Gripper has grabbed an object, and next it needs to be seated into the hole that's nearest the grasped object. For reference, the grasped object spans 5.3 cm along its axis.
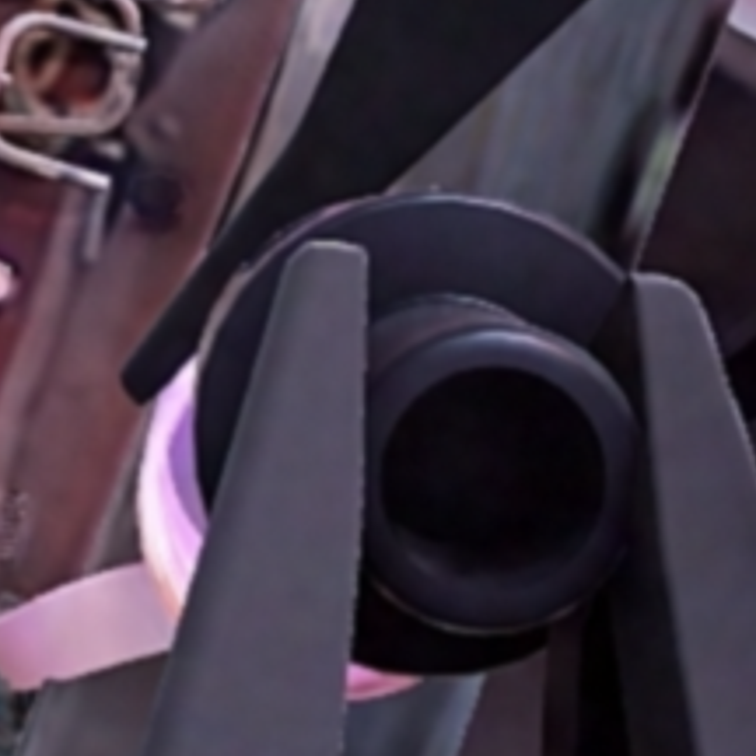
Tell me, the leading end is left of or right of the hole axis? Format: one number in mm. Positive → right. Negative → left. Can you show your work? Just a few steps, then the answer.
Leading end at x=391, y=394, hole at x=338, y=504
Gap along the axis ≈ 18.5 mm
Pushed straight in, it lands at x=370, y=380
Its miss has a component of 31.9 px right
Scale that way ≈ 12.86 px/mm
Offset = 31.9 / 12.86 = 2.5 mm
Answer: 2.5
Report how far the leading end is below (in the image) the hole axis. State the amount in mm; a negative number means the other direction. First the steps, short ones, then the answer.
Leading end at x=391, y=394, hole at x=338, y=504
Gap along the axis ≈ 18.5 mm
Pushed straight in, it lands at x=370, y=380
Its miss has a component of 123.3 px up in the image
Scale that way ≈ 12.83 px/mm
Offset = 123.3 / 12.83 = 9.6 mm
Answer: -9.6
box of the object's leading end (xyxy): [194, 198, 584, 588]
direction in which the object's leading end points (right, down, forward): [-0.14, -0.04, 0.99]
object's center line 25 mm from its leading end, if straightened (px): x=431, y=419
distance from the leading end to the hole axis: 9.9 mm
